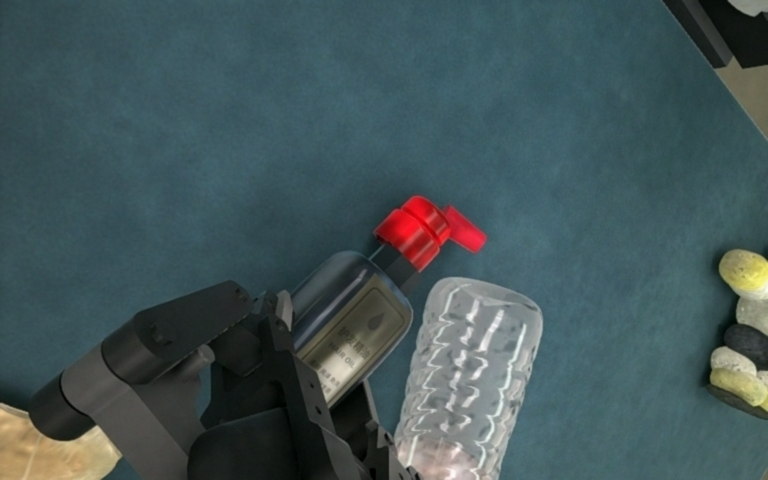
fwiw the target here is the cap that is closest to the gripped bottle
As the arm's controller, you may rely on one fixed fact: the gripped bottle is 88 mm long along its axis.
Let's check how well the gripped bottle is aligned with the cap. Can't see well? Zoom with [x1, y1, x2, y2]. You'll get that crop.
[270, 180, 510, 420]
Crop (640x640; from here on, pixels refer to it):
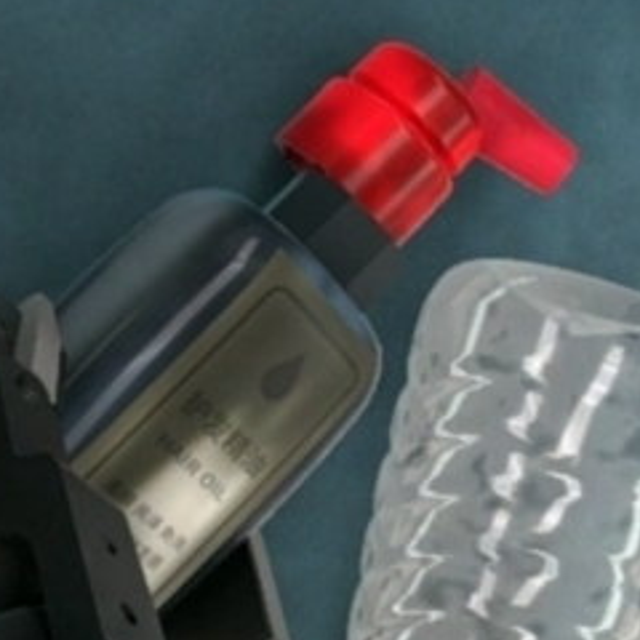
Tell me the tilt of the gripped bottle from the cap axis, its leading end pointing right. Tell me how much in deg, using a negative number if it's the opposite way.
0.7
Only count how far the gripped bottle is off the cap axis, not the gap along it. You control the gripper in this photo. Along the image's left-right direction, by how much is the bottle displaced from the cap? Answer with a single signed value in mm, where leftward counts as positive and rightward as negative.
-5.7 mm
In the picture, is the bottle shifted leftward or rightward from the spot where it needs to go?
It's shifted rightward.
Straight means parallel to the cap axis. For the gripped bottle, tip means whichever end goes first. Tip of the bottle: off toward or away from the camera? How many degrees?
Away, 4.0°
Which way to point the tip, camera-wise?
Toward the camera.
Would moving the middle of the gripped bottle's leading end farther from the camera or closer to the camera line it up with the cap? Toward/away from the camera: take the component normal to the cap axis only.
farther
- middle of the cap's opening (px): (333, 195)
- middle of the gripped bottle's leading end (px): (354, 217)
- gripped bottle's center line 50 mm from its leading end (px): (152, 423)
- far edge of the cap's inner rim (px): (328, 202)
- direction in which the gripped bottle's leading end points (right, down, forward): [0.70, -0.69, 0.20]
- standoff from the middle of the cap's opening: 1.9 mm
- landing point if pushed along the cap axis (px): (362, 210)
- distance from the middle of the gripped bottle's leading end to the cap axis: 13.5 mm
